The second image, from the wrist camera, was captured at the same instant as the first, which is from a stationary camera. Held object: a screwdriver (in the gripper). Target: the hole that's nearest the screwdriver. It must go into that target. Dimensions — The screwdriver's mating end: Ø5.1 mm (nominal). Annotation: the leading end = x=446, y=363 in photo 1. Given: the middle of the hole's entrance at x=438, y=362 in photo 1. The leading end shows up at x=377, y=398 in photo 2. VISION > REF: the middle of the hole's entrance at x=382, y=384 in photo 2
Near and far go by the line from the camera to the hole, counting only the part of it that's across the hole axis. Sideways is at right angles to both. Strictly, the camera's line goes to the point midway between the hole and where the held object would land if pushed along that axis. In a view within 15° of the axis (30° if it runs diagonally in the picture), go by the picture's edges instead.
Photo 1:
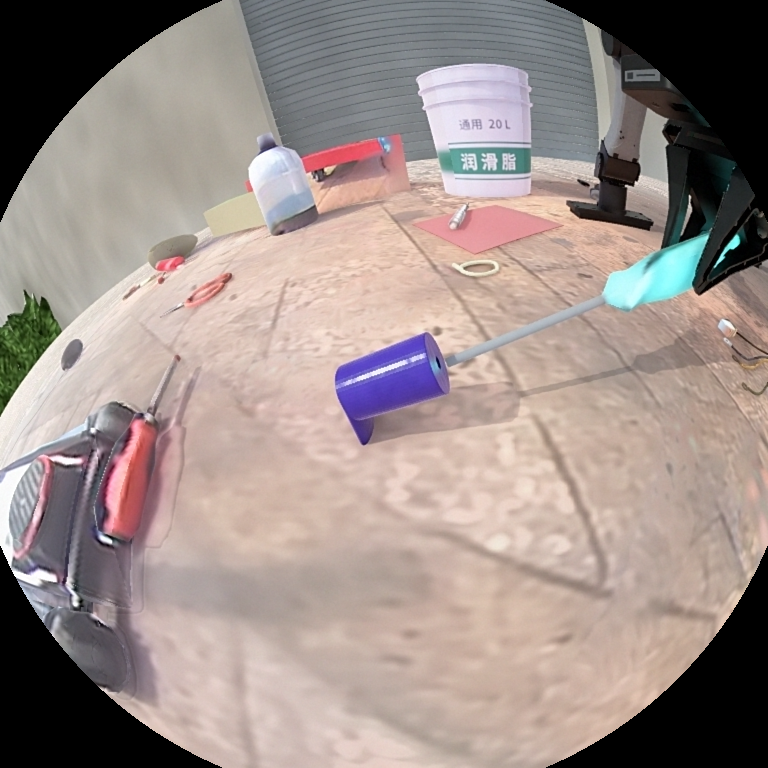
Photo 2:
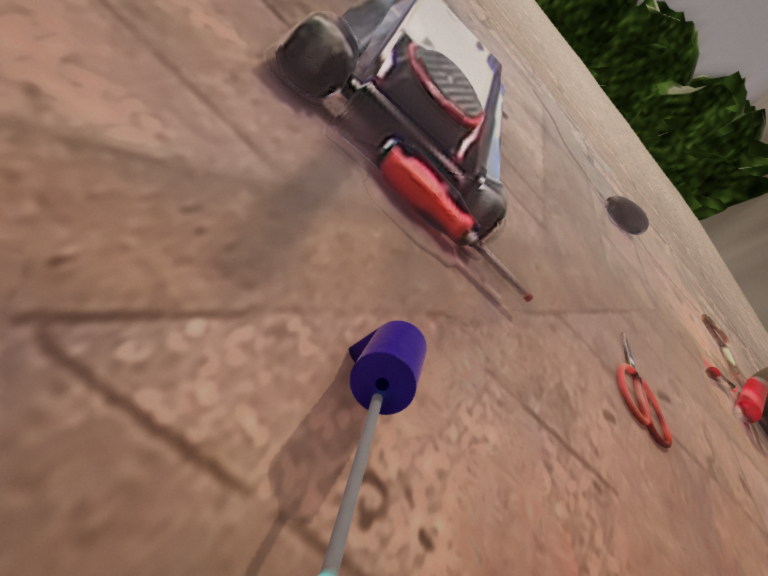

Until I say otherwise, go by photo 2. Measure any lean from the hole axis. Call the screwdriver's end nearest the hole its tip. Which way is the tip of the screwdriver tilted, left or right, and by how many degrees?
Left, 5 degrees

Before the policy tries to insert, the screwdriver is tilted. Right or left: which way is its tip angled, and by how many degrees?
Left, 5 degrees

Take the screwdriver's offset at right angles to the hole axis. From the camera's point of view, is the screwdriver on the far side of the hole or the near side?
The far side

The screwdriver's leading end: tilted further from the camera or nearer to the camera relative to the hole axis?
nearer

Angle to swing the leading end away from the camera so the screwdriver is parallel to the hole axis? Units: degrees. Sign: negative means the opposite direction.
4

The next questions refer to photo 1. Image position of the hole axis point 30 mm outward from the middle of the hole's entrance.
x=494, y=343

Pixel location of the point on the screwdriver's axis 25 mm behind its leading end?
x=490, y=345

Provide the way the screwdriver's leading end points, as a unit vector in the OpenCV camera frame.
[-0.88, 0.36, 0.33]

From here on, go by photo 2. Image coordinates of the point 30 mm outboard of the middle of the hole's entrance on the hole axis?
x=368, y=414

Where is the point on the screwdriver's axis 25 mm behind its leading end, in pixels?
x=368, y=429

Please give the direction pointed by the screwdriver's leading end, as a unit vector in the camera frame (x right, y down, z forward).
[0.14, -0.31, 0.94]

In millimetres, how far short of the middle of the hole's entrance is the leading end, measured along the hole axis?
3 mm

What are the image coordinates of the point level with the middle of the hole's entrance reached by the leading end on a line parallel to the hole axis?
x=378, y=395

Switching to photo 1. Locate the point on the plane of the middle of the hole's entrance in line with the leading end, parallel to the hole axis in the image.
x=441, y=364
